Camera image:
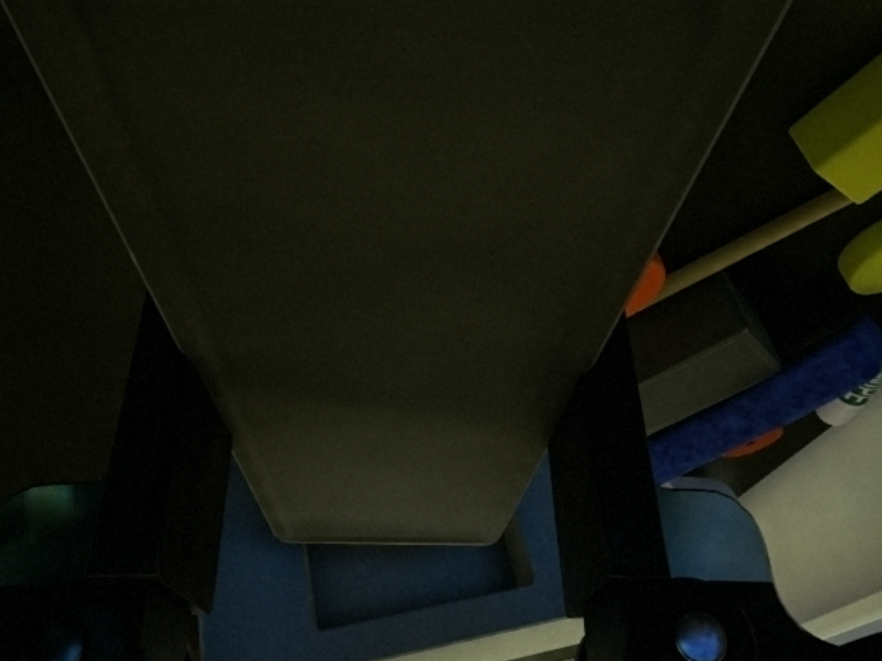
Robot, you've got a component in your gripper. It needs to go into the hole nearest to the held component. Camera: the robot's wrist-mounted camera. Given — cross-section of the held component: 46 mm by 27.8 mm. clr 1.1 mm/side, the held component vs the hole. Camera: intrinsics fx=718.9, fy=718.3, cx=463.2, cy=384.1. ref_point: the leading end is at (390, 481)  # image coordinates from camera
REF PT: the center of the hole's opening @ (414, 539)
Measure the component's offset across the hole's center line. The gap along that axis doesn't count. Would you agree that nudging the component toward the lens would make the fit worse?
No
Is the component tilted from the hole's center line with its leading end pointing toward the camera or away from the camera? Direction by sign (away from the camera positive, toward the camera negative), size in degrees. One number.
4
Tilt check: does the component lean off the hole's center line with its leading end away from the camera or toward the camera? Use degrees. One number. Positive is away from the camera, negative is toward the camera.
4
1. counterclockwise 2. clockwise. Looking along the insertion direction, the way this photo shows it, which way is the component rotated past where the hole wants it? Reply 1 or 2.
2
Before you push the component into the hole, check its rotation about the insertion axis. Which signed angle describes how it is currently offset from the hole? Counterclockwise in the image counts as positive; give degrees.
-12°
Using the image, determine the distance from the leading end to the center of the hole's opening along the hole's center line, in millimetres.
9.8 mm
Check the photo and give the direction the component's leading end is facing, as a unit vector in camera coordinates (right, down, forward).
[-0.10, 0.45, 0.89]
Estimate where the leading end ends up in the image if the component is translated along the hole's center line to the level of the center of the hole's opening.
(390, 498)
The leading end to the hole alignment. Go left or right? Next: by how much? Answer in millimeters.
right, 6.1 mm
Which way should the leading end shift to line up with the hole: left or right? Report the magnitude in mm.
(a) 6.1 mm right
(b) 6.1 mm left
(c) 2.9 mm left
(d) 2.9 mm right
a
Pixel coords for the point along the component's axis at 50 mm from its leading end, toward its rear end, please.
(393, 374)
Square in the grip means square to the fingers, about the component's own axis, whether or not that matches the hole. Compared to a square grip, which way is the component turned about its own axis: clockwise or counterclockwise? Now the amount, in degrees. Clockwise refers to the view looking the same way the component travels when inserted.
clockwise, 1 degree
